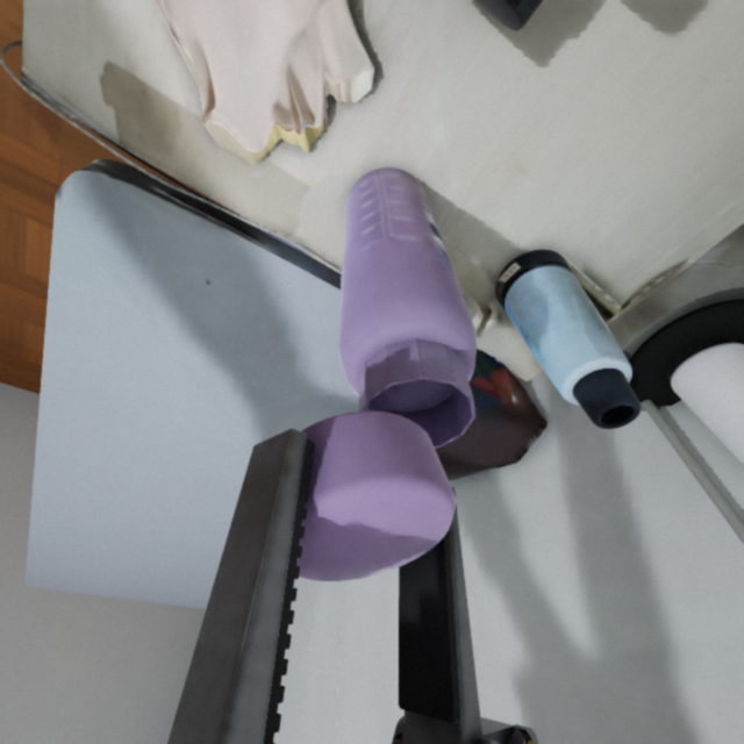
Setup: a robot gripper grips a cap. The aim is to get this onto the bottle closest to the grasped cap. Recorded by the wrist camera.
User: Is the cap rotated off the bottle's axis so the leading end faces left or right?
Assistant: left
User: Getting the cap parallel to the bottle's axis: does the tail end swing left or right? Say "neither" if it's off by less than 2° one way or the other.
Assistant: left
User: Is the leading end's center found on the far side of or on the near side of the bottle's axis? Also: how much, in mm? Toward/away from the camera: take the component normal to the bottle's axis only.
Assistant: 14.7 mm to the near side
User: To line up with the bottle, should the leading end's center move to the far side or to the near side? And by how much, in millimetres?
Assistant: 14.7 mm to the far side
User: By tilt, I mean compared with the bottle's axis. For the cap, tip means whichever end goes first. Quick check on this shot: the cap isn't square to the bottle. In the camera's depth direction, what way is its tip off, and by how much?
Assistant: Away from the camera, 2°
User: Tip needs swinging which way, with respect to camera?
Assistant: Toward the camera.
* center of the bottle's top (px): [417, 418]
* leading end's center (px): [353, 466]
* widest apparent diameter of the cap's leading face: 165 px
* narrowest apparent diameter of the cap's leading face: 96 px
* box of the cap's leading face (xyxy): [269, 409, 430, 510]
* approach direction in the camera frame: [-0.03, -0.69, 0.72]
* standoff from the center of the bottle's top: 30.6 mm
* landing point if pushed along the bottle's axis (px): [353, 399]
